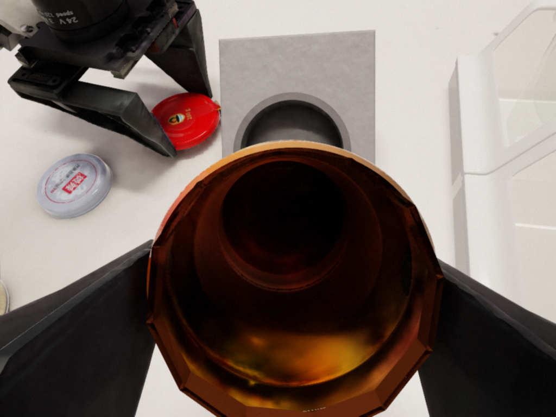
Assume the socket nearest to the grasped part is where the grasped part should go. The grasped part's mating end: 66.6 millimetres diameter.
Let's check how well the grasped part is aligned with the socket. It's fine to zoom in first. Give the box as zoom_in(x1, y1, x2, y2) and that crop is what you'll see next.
zoom_in(80, 20, 420, 360)
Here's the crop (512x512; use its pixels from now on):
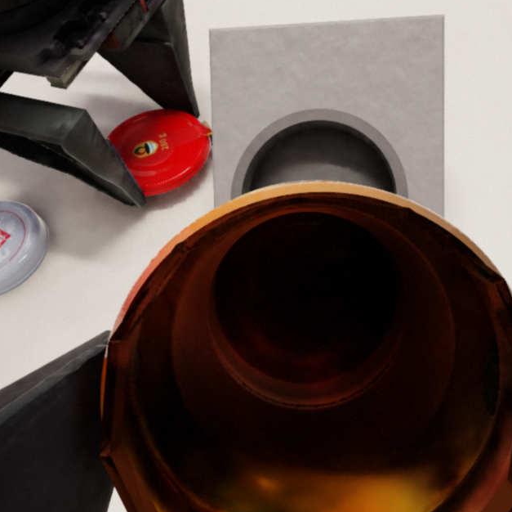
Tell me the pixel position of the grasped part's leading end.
(304, 293)
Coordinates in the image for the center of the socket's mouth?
(317, 199)
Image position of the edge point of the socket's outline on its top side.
(318, 120)
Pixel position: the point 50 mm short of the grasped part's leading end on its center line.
(307, 314)
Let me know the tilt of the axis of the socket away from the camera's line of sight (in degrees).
6.0°
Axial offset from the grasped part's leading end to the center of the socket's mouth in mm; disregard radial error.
Hard to tell when looking along the axis: about 20 to 46 mm. A look from the side would settle it.
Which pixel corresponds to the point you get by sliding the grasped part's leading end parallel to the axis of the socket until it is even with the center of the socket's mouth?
(314, 284)
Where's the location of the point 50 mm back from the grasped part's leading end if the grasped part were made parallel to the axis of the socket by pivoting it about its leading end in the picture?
(287, 308)
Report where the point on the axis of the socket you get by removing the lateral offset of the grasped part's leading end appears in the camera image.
(308, 191)
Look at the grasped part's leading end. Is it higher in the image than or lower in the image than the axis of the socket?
lower
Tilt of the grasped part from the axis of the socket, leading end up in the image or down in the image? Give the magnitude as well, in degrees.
up, 1.8°
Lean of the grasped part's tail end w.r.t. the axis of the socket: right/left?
right
